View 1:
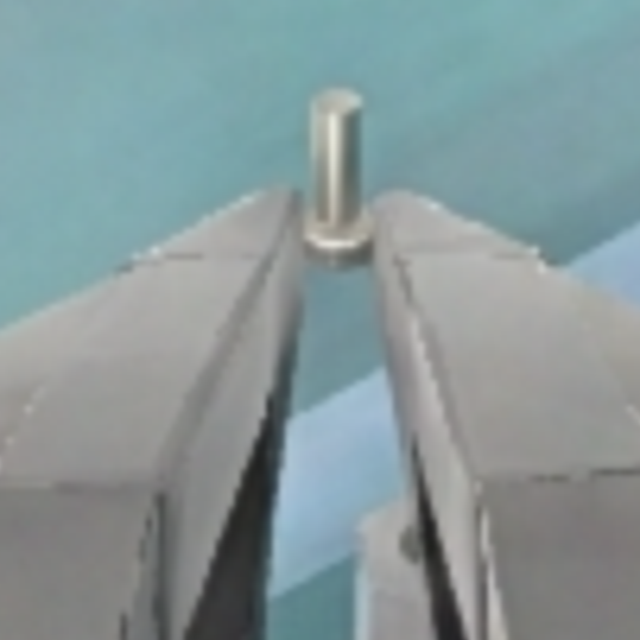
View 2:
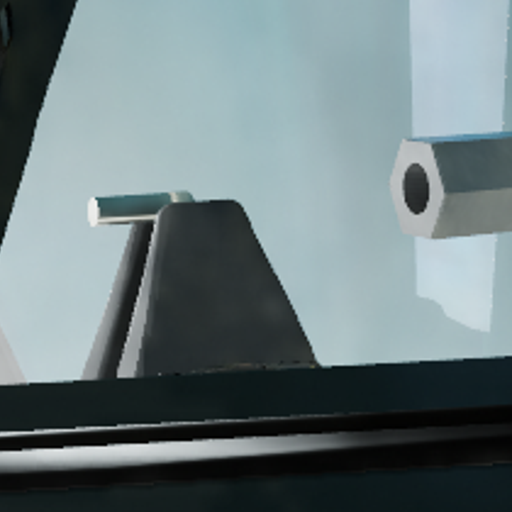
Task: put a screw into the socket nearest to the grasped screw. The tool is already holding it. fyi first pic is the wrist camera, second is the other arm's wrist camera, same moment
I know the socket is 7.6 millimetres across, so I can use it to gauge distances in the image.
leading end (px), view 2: (188,214)
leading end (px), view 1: (339,251)
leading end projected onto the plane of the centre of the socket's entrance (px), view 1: (338,530)
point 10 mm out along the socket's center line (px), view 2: (357,193)
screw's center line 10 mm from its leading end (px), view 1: (337,152)
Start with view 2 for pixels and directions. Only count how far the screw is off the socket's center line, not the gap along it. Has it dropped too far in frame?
Yes
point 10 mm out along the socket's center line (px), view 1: (442,462)
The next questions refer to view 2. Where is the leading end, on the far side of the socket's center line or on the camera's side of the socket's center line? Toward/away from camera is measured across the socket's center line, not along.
far side
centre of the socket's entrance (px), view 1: (439,543)
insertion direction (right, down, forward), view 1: [-0.01, 0.87, 0.50]
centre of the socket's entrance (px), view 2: (416,188)
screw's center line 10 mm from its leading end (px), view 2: (122,219)
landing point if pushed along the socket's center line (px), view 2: (384,197)
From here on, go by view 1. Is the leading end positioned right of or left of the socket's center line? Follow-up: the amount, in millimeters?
left, 9.5 mm
